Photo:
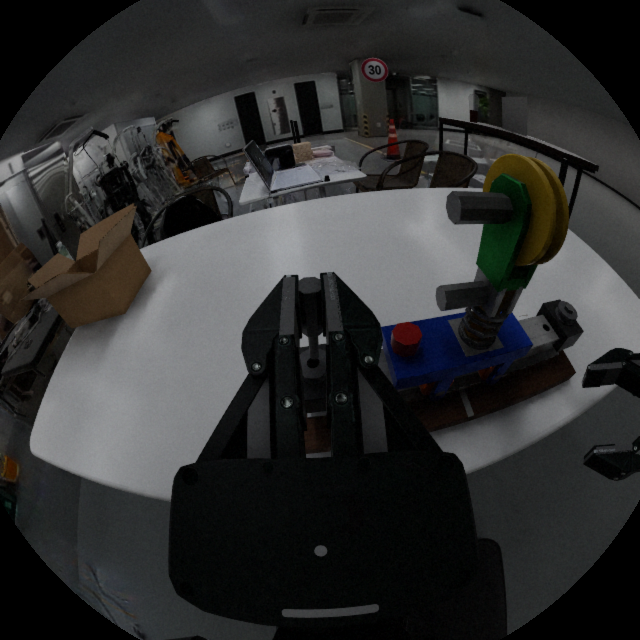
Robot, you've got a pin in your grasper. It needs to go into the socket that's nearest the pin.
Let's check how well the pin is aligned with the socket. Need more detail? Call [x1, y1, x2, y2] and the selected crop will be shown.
[260, 300, 360, 400]
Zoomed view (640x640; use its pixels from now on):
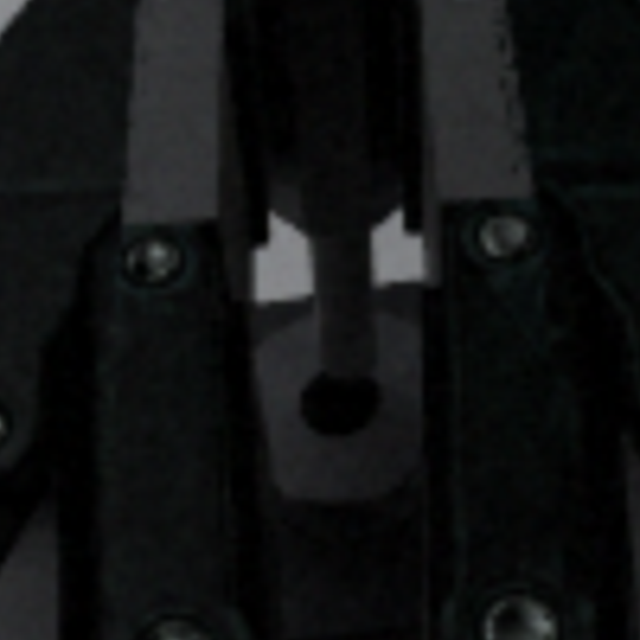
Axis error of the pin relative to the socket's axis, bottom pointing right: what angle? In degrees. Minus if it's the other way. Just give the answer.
-7
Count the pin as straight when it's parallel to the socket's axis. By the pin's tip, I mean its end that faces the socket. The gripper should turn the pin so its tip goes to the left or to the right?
So the tip goes to the right.
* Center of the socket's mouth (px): (339, 401)
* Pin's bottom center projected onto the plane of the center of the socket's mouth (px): (355, 385)
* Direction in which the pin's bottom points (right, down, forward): [0.03, 0.74, 0.68]
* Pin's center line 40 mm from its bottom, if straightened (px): (272, 87)
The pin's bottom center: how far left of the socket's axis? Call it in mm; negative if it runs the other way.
-2
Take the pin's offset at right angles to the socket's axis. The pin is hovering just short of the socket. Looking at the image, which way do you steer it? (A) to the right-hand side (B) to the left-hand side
B
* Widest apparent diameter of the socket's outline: 71 px
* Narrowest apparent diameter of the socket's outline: 58 px
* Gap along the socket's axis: 4 mm
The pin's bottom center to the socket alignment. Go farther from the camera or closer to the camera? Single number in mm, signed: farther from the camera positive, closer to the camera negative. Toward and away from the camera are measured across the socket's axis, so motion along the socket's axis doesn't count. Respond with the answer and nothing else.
-1
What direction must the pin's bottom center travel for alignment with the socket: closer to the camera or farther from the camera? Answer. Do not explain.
Closer
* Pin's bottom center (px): (349, 363)
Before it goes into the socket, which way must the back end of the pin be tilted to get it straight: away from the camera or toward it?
The back end must be tilted 3° toward the camera.
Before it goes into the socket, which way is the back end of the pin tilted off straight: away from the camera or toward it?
The back end is tilted 3° away from the camera.
